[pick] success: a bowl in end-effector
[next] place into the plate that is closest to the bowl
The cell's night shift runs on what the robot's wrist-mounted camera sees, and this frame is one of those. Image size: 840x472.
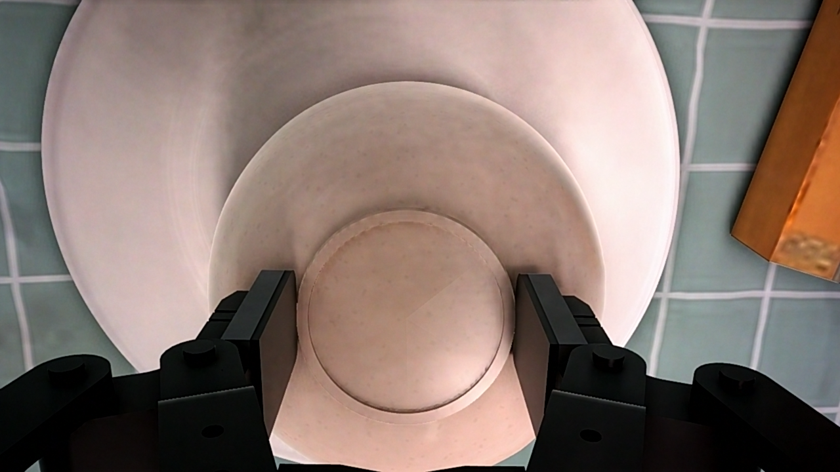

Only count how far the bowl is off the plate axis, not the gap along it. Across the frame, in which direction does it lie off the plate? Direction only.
right
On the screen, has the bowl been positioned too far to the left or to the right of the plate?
It has been positioned too far to the right.
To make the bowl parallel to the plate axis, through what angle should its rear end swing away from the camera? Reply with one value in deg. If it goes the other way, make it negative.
11.8
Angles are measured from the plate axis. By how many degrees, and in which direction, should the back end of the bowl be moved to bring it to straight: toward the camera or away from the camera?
11.8°, away from the camera
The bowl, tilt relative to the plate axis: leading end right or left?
right
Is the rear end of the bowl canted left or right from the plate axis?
left
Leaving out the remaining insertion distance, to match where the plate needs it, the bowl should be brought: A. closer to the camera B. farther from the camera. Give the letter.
A
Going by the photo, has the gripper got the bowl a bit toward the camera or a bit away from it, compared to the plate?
A bit away from the camera, 16.7 mm.
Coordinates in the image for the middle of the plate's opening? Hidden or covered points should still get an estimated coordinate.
(367, 201)
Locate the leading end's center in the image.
(407, 276)
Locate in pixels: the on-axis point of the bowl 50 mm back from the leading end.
(406, 312)
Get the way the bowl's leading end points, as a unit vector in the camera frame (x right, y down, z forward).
[-0.01, -0.11, 0.99]
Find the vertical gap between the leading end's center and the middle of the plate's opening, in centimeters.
2.14 cm
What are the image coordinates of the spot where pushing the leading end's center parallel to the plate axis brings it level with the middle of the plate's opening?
(407, 252)
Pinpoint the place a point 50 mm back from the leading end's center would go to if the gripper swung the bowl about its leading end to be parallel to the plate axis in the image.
(408, 354)
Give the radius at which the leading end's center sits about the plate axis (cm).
2.19 cm
